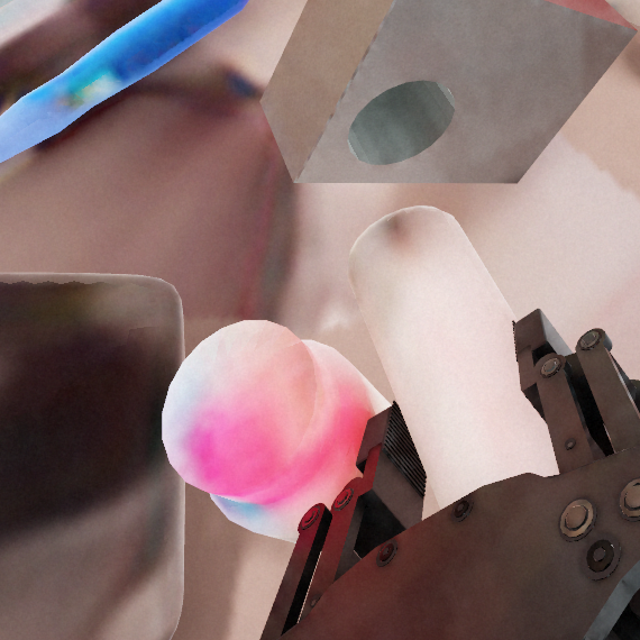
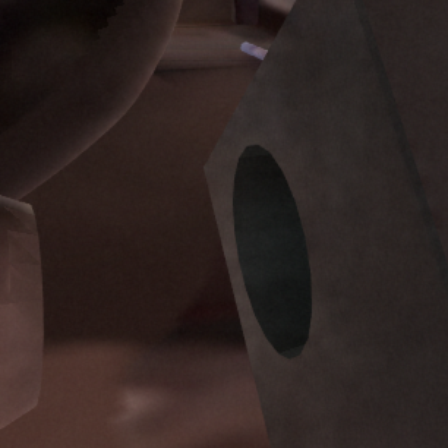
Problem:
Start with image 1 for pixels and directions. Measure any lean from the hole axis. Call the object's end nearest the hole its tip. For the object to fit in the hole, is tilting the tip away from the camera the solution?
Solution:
No
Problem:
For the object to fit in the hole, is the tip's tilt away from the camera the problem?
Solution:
Yes
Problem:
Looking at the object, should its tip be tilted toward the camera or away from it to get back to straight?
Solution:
toward
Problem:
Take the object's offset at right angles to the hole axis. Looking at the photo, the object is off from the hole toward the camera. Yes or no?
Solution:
No
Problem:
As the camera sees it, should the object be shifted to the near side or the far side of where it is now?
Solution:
the near side
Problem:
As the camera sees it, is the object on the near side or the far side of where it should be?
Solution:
the far side
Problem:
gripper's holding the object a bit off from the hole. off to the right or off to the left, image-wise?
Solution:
to the left
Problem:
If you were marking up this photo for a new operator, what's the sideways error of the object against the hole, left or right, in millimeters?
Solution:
Left, 20.2 mm
